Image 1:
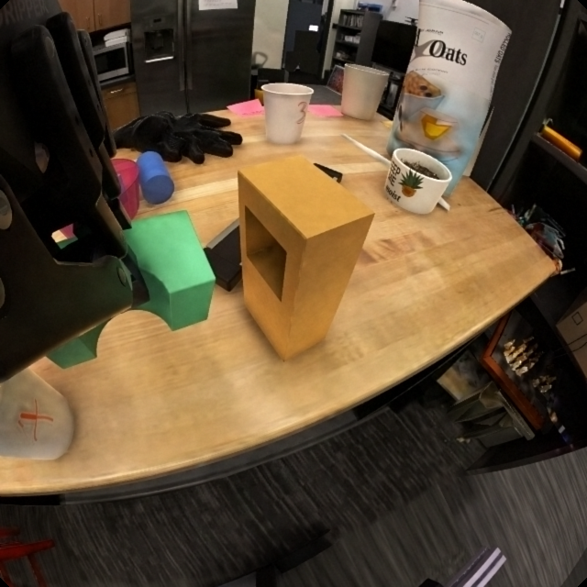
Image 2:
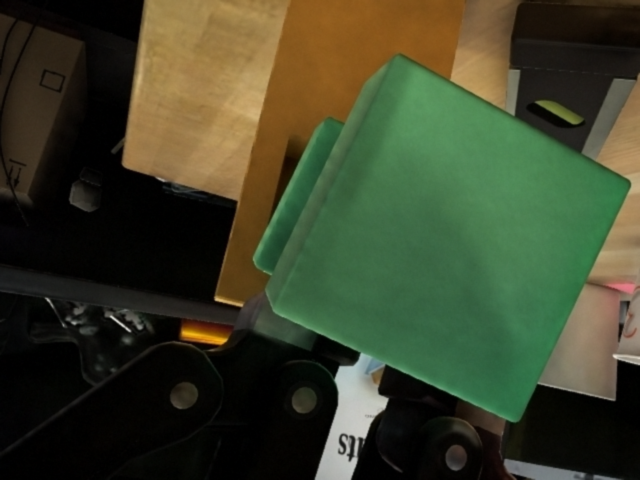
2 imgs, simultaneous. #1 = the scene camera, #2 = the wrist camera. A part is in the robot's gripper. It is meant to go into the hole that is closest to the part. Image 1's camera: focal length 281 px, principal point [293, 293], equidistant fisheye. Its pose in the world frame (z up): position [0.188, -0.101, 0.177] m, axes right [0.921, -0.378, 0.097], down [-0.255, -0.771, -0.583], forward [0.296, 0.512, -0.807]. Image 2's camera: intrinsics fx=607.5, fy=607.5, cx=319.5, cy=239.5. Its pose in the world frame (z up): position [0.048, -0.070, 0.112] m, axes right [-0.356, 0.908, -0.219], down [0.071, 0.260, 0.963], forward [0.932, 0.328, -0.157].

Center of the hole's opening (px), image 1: [263, 254]
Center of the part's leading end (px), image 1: [196, 266]
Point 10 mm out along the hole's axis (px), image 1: [246, 261]
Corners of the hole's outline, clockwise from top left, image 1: [244, 204], [287, 252], [281, 302], [246, 255]
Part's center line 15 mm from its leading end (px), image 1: [164, 275]
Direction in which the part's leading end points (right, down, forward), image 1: [0.81, -0.28, 0.52]
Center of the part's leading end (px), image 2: [350, 225]
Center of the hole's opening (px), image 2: [337, 207]
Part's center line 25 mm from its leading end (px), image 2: [374, 229]
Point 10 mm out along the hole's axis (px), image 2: [343, 201]
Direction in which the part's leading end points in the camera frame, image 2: [-0.15, -0.06, 0.99]
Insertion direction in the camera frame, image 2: [-0.16, 0.12, 0.98]
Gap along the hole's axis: 35.2 mm
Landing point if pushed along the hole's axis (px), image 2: [326, 242]
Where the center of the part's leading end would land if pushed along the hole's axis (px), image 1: [264, 239]
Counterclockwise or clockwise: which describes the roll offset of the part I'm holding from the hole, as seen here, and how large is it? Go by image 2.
Clockwise, 12°.
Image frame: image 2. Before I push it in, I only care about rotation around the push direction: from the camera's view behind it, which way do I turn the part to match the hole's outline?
Counterclockwise
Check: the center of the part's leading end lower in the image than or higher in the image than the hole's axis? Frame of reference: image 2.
Lower
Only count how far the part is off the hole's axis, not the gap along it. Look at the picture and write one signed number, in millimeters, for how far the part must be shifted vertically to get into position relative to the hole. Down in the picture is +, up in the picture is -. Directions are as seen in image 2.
-11.0 mm
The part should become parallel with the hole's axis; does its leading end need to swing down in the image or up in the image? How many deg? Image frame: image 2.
10° down
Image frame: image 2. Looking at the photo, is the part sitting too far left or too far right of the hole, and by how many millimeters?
Too far left, 3.4 mm
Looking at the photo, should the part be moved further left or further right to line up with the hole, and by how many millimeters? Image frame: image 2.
Further right, 3.4 mm
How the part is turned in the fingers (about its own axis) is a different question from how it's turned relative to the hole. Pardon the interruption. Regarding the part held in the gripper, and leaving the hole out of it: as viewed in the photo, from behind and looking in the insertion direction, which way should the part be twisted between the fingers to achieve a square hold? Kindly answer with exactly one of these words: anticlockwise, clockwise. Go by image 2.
anticlockwise
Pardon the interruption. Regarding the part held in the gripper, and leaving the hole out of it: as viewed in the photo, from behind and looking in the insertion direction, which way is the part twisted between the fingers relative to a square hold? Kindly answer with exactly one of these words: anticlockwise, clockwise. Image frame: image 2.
clockwise
